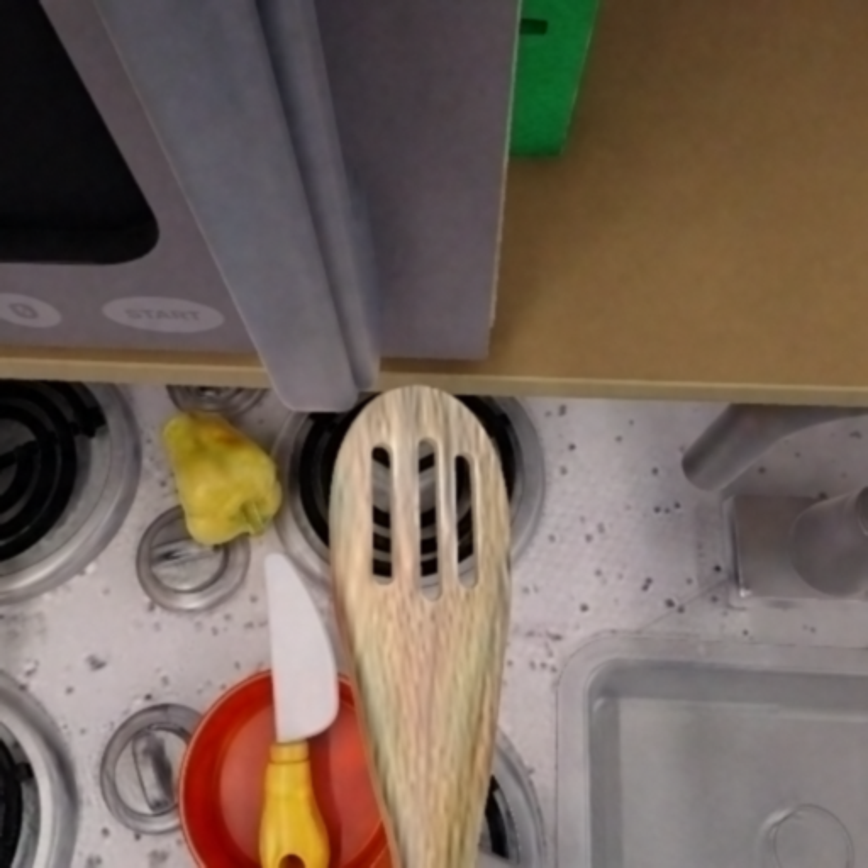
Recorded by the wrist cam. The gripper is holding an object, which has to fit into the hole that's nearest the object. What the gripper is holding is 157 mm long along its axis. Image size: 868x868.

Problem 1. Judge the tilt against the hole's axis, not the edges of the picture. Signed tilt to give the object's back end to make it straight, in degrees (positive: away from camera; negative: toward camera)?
-4°
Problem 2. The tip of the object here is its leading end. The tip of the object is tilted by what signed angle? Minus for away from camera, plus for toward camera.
+4°
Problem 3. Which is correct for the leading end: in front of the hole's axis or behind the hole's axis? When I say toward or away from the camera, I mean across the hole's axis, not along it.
behind
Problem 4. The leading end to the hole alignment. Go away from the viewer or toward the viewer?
toward
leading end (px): (418, 385)
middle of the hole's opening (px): (466, 25)
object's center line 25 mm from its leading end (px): (421, 523)
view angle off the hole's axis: 45 deg
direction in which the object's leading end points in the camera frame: [-0.03, -0.96, 0.29]
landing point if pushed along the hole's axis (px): (411, 57)
